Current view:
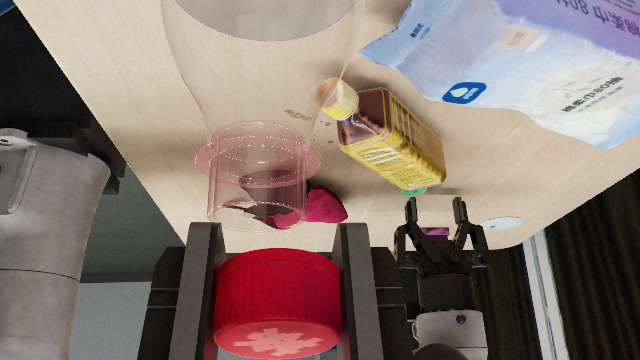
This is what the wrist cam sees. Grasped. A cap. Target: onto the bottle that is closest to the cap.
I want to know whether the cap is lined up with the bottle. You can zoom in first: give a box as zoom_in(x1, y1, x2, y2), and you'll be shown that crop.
zoom_in(190, 130, 420, 360)
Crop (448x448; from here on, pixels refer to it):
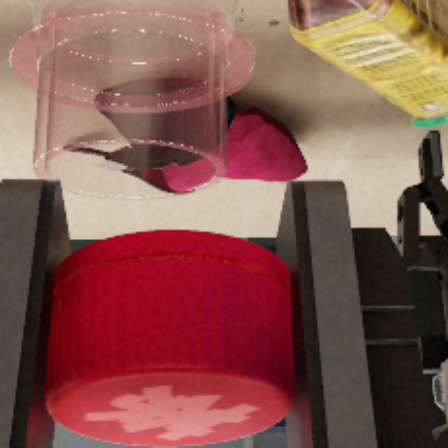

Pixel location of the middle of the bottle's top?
(131, 172)

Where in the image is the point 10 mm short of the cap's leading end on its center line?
(172, 361)

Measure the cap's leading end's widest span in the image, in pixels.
237 px

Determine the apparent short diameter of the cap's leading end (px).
100 px

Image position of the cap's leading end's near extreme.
(176, 228)

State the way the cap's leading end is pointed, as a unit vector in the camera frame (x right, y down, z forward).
[-0.03, -0.82, 0.57]

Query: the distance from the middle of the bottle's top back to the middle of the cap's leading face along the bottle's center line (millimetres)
14.3 mm

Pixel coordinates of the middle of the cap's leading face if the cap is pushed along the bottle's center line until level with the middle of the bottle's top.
(173, 173)

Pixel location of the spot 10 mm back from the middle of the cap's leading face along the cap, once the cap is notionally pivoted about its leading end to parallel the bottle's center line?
(173, 366)

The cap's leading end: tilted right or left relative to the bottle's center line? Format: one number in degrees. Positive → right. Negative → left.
+0.8

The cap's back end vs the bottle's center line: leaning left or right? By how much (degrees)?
left, 0.8 degrees

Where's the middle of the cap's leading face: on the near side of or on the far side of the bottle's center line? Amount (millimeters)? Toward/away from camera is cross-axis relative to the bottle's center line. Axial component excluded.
far side, 0.3 mm

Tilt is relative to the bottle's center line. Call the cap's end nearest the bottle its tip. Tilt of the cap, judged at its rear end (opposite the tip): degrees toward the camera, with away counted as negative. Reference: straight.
12.5°

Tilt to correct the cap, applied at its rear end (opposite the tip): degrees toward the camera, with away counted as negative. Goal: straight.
-12.5°
